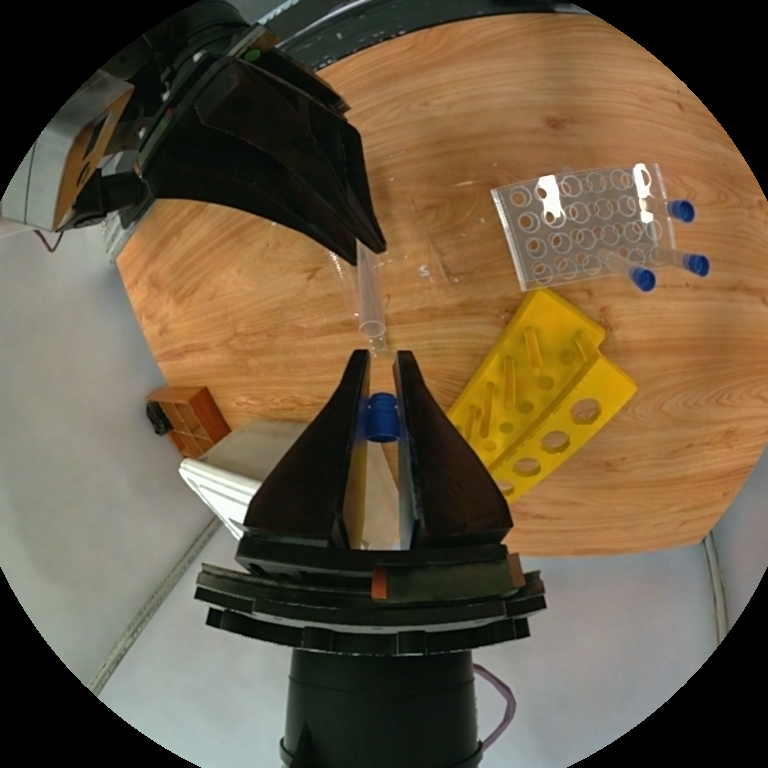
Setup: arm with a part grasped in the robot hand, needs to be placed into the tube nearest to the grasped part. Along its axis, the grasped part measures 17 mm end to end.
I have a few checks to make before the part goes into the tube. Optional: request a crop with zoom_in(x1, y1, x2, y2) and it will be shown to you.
zoom_in(310, 280, 500, 470)
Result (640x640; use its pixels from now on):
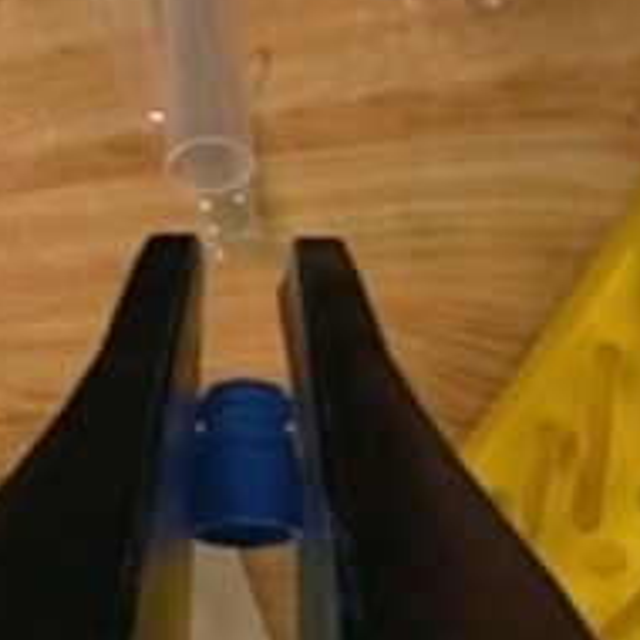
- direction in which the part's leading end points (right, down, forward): [-0.01, -0.91, 0.42]
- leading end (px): (244, 393)
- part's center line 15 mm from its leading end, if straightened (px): (254, 519)
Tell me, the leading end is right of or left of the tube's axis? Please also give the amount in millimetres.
right, 2.2 mm
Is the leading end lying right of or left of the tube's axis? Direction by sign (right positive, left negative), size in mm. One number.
2.2
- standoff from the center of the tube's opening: 35.2 mm
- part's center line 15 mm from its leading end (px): (245, 520)
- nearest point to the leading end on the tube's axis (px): (227, 408)
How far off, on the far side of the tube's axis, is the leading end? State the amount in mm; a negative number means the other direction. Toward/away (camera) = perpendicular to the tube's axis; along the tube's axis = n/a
-4.3
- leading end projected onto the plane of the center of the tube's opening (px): (225, 146)
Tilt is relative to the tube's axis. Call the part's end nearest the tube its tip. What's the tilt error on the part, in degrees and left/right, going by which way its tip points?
4° right
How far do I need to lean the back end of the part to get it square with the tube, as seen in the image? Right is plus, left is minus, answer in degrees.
4°
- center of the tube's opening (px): (210, 167)
